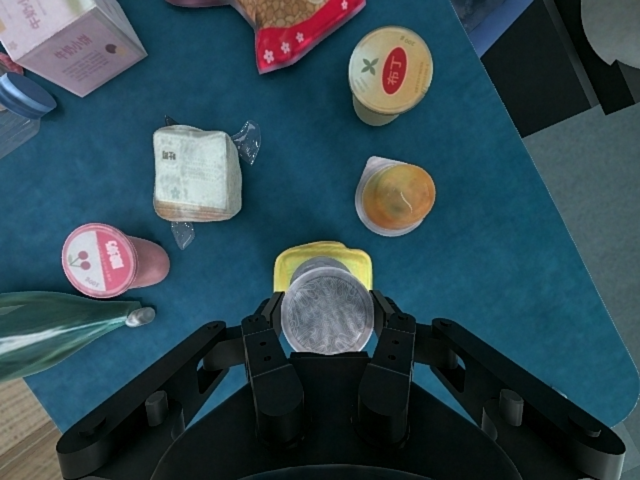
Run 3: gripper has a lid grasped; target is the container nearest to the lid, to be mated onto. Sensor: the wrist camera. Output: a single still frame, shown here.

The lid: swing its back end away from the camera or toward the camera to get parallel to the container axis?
Away
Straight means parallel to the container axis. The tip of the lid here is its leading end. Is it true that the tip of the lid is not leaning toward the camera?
Yes
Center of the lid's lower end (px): (327, 311)
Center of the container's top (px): (322, 292)
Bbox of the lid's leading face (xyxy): [283, 266, 371, 356]
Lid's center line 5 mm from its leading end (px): (327, 313)
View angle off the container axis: 19.0°
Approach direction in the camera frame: [0.02, -0.08, 1.00]
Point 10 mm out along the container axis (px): (322, 296)
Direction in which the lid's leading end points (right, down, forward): [0.02, 0.07, 1.00]
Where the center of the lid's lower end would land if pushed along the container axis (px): (326, 292)
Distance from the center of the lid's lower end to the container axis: 4.0 mm
